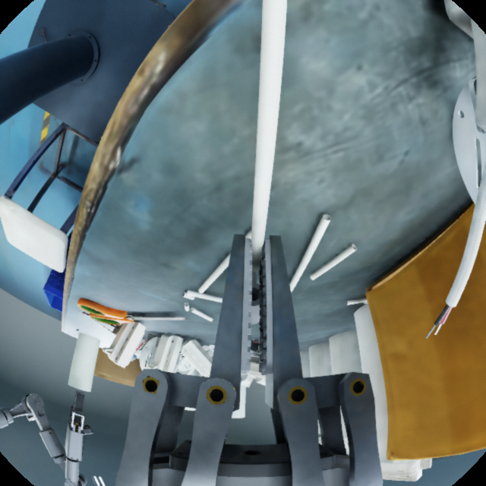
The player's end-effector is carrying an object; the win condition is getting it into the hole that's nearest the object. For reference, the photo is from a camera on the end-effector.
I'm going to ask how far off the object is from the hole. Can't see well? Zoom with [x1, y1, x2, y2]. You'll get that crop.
[200, 220, 310, 330]
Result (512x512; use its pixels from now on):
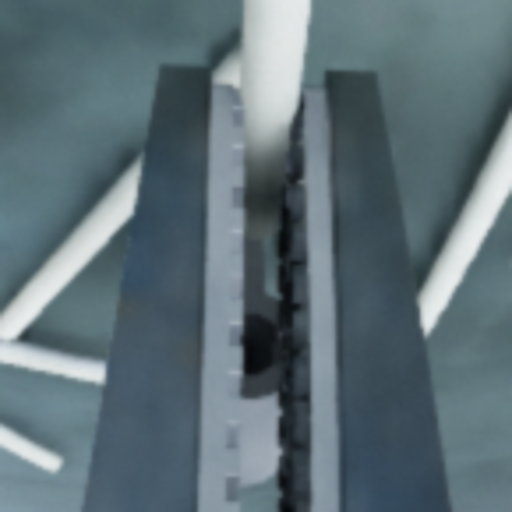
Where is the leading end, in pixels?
(256, 218)
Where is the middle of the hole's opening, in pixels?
(246, 343)
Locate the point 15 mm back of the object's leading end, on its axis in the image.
(265, 133)
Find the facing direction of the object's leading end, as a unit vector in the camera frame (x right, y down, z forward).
[-0.01, 0.62, 0.78]
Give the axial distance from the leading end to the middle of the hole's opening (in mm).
39
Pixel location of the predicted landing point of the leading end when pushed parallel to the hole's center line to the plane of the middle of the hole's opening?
(246, 366)
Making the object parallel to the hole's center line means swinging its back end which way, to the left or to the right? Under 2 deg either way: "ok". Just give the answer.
ok
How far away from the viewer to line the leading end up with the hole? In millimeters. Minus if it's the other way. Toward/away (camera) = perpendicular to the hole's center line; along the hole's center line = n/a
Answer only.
4
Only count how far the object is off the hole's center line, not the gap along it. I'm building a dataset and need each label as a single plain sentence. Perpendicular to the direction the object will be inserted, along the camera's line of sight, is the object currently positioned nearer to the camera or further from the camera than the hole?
It is positioned nearer to the camera.
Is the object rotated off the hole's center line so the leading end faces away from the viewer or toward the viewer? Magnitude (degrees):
1 deg toward
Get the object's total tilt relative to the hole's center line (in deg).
1
